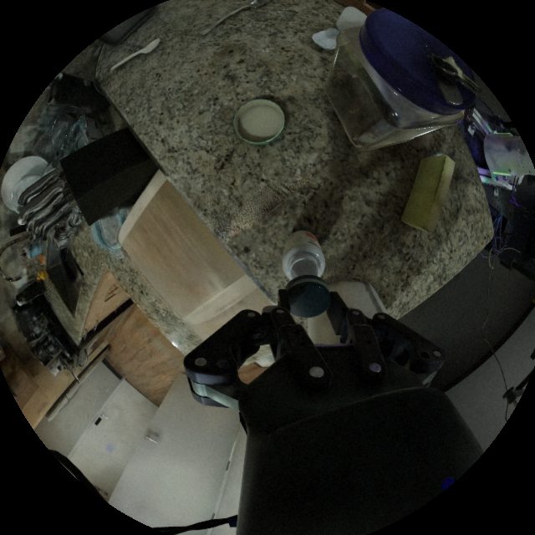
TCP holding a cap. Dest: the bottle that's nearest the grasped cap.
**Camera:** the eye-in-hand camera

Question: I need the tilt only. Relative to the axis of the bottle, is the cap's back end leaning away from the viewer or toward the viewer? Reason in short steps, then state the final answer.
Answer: If it were straight, the cap would be seen about 29° from end-on
It's seen about 43° from end-on
Its back end leans 43 - 29 = 14° away from the viewer, so its leading end points toward the viewer
So: away
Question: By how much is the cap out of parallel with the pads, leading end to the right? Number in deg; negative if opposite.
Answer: 2
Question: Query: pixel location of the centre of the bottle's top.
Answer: (304, 272)
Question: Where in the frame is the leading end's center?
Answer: (306, 292)
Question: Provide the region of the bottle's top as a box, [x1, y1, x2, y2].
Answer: [289, 258, 319, 285]
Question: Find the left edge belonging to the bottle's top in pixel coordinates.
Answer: (289, 273)
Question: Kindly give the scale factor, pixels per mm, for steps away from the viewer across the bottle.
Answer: 0.9
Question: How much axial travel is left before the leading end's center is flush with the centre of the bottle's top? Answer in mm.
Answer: Hard to tell from this far: roughly 24 to 46 mm. A closer look would help.
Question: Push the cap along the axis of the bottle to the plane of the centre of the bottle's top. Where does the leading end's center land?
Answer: (305, 275)
